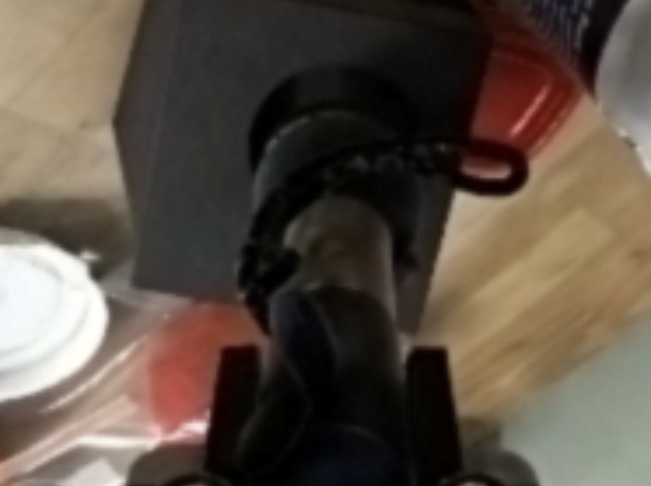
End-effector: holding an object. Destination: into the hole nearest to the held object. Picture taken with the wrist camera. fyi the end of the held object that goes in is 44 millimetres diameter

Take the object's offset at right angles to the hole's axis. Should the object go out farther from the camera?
No

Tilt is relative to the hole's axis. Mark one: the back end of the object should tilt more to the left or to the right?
right
